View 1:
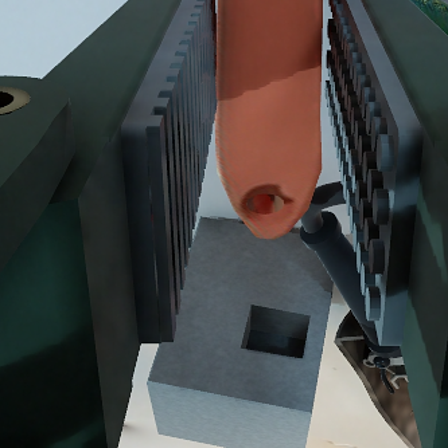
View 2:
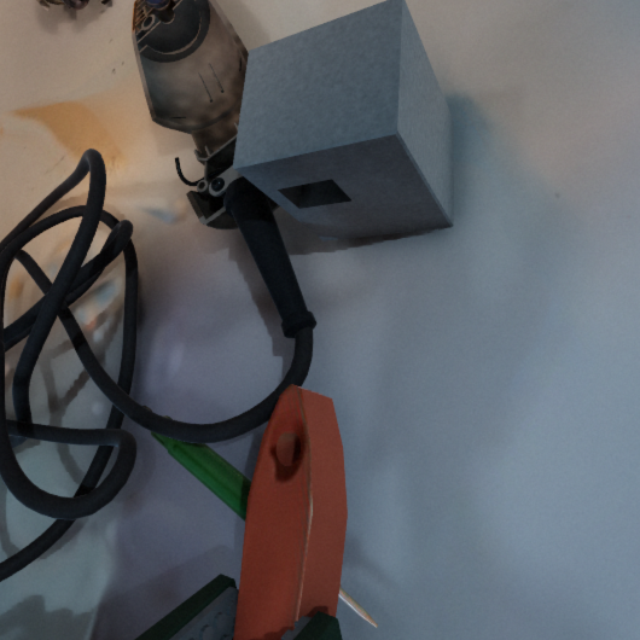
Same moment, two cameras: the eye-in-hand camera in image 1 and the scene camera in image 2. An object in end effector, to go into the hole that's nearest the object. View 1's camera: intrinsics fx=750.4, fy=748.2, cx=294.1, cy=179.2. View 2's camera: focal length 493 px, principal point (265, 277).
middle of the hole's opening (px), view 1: (276, 331)
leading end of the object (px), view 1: (268, 215)
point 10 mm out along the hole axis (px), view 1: (277, 314)
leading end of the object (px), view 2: (310, 389)
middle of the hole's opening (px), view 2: (314, 195)
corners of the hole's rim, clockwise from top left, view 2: (276, 189), (332, 179), (352, 200), (299, 208)
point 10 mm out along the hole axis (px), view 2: (311, 227)
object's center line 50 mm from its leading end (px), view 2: (277, 615)
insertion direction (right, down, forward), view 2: [0.11, -0.96, 0.27]
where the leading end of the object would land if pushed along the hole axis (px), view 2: (326, 192)
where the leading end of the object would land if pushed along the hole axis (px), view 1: (262, 330)
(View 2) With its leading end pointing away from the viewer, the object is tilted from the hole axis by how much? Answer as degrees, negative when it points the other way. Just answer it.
4
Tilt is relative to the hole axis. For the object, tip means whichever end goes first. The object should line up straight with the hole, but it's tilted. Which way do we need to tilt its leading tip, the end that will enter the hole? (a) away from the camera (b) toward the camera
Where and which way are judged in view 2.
b
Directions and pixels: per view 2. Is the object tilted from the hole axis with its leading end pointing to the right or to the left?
right
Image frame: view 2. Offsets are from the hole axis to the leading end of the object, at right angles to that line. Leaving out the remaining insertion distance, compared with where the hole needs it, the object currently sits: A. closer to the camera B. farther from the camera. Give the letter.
A
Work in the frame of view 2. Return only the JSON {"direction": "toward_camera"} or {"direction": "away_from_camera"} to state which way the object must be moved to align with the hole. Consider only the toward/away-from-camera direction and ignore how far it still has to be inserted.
{"direction": "away_from_camera"}
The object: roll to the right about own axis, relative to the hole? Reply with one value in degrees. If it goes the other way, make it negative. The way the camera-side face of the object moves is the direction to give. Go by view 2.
-12
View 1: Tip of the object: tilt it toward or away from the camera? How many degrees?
Toward, 5°
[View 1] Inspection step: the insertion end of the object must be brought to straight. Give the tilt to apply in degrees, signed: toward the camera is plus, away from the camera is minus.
5°
